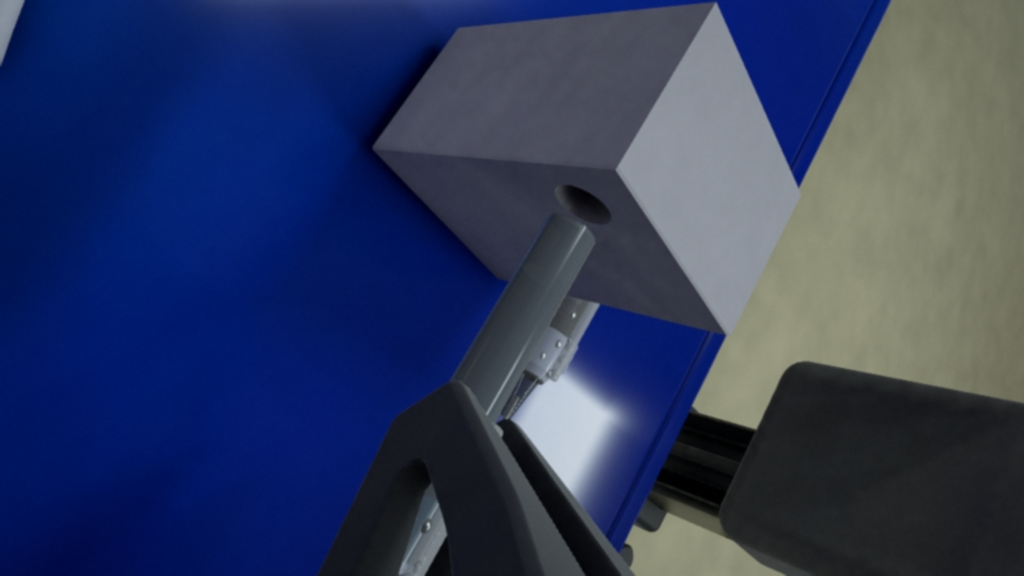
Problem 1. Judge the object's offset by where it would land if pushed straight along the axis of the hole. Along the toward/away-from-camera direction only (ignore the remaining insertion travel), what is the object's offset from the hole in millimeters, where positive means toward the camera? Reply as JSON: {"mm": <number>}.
{"mm": -1.5}

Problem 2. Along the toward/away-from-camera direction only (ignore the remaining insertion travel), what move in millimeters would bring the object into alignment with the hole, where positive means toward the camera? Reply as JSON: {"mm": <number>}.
{"mm": 1.5}

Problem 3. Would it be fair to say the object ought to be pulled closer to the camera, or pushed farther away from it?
pulled
